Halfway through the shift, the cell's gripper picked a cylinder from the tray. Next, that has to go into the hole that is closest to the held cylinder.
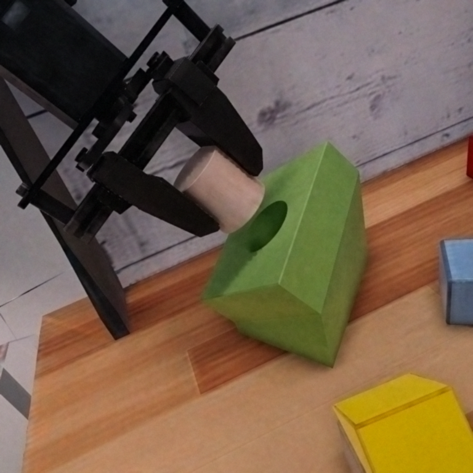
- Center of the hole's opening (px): (264, 226)
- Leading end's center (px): (242, 207)
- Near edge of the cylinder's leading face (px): (253, 216)
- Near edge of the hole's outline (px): (275, 234)
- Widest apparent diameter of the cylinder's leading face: 63 px
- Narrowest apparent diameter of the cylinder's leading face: 25 px
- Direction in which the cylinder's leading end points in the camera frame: [0.72, 0.55, 0.44]
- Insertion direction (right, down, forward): [0.75, 0.55, 0.38]
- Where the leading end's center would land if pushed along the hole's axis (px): (266, 226)
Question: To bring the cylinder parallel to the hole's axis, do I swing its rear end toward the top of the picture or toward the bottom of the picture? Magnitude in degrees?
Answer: Down, 1.3°
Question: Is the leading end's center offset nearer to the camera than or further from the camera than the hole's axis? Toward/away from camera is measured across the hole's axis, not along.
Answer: Nearer
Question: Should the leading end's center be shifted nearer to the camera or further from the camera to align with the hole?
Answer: Further
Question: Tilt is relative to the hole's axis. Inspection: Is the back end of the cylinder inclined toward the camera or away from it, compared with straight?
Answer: The back end is inclined 3.5° toward the camera.
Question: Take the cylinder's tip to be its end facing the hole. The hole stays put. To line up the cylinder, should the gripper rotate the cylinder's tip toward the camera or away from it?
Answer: Rotate the tip 3.5° toward the camera.
